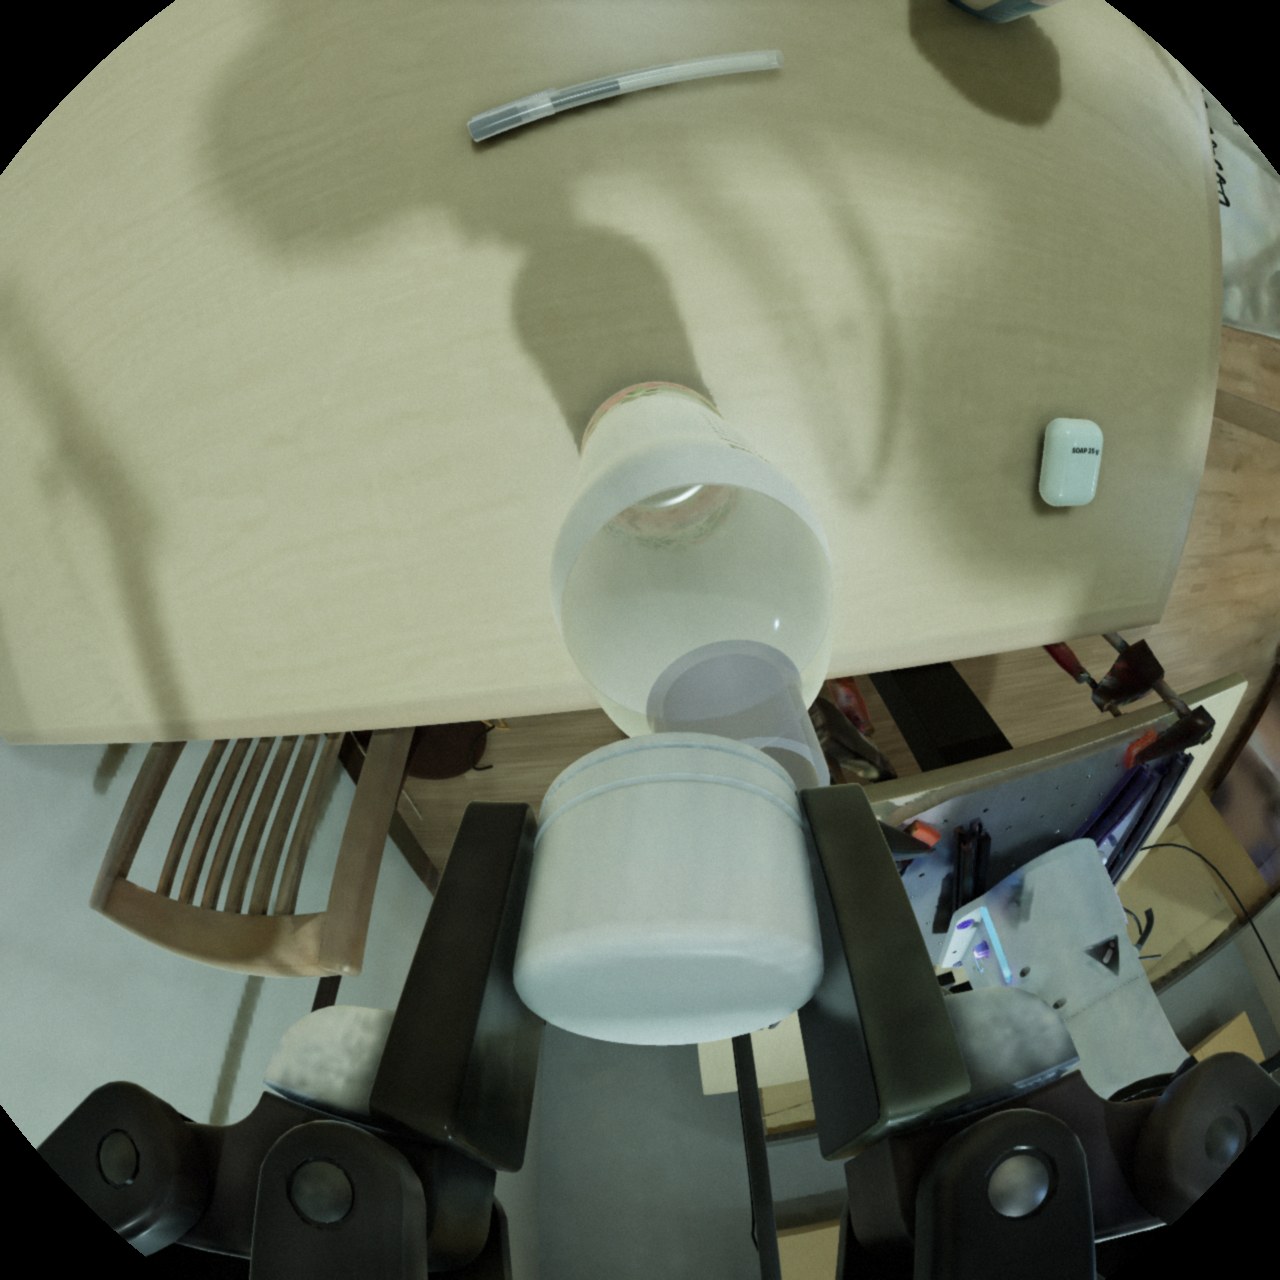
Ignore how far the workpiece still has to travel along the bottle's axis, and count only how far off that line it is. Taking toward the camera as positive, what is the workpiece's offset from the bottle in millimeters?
8.4 mm
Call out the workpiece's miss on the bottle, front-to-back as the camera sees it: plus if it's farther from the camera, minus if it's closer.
-8.4 mm
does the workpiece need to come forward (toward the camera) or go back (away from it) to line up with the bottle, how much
back, 8.4 mm
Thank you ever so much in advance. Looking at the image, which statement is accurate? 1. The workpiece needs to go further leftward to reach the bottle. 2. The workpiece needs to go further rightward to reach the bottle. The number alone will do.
2
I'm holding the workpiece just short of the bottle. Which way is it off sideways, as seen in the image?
Left.
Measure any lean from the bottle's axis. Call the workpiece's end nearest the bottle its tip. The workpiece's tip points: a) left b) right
b
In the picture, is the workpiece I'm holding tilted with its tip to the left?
No
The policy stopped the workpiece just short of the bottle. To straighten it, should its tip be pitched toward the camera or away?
Its tip should be pitched toward the camera.
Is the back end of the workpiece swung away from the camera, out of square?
No
